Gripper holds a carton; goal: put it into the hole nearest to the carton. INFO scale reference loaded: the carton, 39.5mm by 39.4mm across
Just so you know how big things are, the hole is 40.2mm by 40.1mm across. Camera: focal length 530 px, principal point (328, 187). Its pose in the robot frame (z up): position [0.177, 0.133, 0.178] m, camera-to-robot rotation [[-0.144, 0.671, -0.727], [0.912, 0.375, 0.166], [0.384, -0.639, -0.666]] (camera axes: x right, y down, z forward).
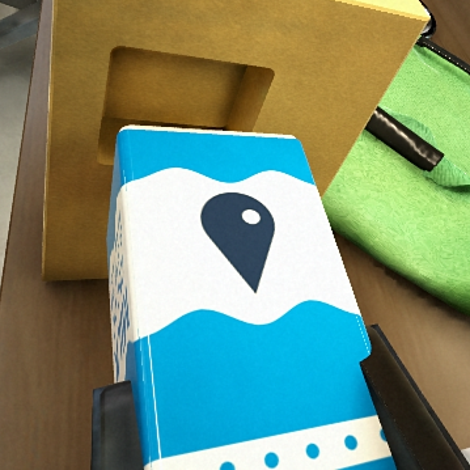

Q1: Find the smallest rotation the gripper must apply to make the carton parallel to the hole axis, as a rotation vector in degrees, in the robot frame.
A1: [0, 0, 0]
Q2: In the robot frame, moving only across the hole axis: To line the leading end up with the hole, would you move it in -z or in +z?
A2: -z
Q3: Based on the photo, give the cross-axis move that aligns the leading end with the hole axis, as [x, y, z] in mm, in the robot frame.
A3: [0.1, -0.1, -1.7]
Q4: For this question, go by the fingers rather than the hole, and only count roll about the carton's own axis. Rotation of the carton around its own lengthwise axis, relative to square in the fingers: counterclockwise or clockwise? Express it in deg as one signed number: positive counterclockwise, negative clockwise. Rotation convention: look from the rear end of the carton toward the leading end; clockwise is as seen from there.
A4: -10
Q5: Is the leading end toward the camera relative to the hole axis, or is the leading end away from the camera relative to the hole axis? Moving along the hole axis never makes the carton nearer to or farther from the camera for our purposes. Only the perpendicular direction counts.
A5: toward
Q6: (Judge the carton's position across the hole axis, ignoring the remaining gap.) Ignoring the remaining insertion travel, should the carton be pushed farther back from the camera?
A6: Yes.
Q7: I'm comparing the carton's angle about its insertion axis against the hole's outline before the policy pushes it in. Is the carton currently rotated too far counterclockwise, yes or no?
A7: Yes.
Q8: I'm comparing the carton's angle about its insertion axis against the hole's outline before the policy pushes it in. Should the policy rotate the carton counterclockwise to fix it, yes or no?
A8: No.
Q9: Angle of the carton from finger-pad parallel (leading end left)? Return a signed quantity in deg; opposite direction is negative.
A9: -1
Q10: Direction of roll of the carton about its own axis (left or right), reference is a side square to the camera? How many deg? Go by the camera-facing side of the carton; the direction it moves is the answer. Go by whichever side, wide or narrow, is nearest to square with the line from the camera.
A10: right, 16 degrees
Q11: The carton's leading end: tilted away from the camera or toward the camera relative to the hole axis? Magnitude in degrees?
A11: 0 degrees
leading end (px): (199, 184)
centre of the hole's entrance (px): (184, 118)
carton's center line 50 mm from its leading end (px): (237, 392)
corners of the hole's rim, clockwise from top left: (111, 44), (277, 69), (236, 171), (95, 164)
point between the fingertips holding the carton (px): (246, 384)
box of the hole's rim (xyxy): [95, 44, 277, 171]
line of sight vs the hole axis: 44 degrees
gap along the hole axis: 24.5 mm
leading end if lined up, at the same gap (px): (197, 189)
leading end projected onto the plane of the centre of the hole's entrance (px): (185, 113)
